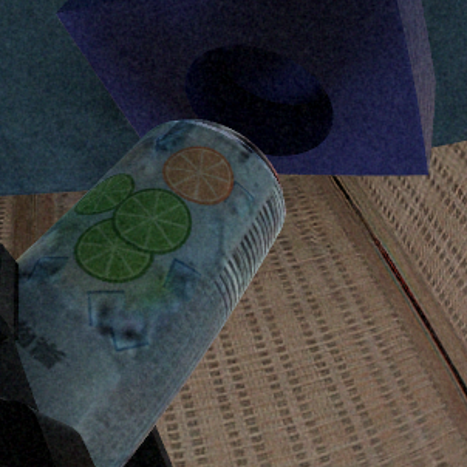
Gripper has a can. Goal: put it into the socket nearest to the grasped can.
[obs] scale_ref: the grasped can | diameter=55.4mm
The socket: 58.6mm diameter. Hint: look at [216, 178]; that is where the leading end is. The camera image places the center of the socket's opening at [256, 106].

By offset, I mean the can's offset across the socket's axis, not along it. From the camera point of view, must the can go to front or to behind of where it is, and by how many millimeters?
To front, 3 mm
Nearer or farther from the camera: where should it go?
nearer
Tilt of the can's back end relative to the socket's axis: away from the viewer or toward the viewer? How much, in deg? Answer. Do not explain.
10.1° toward
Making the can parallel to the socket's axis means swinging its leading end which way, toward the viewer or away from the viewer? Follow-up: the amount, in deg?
10.1° toward
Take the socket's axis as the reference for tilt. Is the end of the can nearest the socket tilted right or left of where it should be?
right
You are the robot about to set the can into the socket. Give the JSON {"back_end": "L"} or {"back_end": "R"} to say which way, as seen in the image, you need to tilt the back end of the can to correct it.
{"back_end": "R"}
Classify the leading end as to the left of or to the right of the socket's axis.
left
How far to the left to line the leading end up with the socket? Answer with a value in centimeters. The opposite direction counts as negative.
-0.3
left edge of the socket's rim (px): [185, 76]
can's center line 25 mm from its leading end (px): [178, 228]
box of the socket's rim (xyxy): [184, 45, 333, 155]
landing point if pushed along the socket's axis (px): [247, 107]
